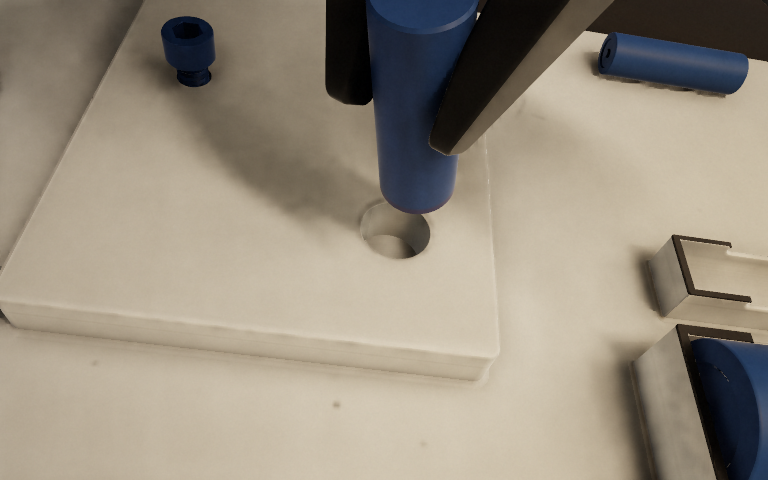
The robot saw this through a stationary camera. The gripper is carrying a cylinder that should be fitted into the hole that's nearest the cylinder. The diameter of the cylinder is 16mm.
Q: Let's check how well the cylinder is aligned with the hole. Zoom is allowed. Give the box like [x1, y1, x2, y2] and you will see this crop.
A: [230, 0, 620, 390]
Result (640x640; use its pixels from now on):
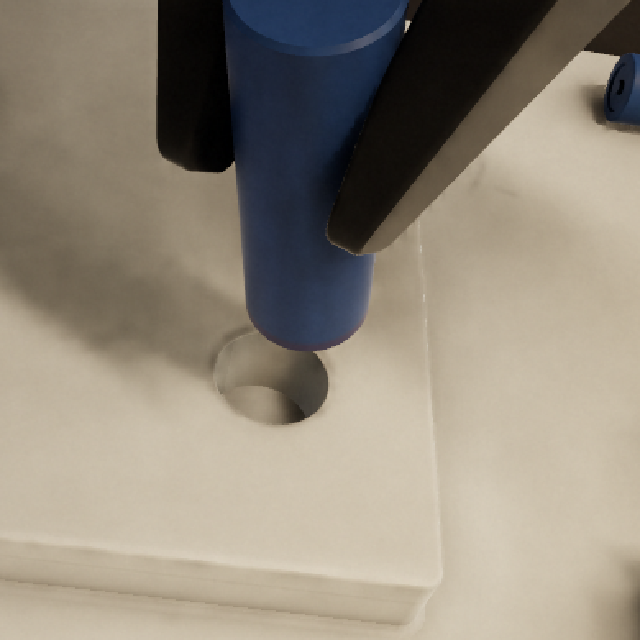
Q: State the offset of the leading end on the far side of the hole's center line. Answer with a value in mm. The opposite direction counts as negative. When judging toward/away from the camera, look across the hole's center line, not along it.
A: -1
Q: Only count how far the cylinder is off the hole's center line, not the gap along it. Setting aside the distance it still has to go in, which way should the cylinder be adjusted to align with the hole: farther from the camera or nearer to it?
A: Farther
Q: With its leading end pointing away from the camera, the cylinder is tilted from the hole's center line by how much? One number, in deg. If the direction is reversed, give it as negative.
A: 10.8
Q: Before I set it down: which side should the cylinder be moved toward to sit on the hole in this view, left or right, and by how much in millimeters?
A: Left, 2 millimeters
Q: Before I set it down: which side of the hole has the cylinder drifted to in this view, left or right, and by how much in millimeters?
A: Right, 2 millimeters
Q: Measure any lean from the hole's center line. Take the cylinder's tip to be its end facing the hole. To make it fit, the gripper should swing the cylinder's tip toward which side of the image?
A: Left
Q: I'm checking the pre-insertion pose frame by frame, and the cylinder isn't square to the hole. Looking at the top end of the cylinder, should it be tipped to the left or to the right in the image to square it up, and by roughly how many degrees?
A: To the right, about 8.2°
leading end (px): [307, 300]
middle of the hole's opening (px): [271, 376]
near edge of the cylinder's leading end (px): [294, 352]
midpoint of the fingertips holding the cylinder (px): [287, 211]
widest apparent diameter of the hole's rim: 114 px
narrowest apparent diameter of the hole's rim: 90 px
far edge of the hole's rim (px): [283, 334]
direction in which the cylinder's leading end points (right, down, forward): [0.04, 0.46, 0.89]
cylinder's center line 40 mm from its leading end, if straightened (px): [386, 27]
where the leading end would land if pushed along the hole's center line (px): [281, 387]
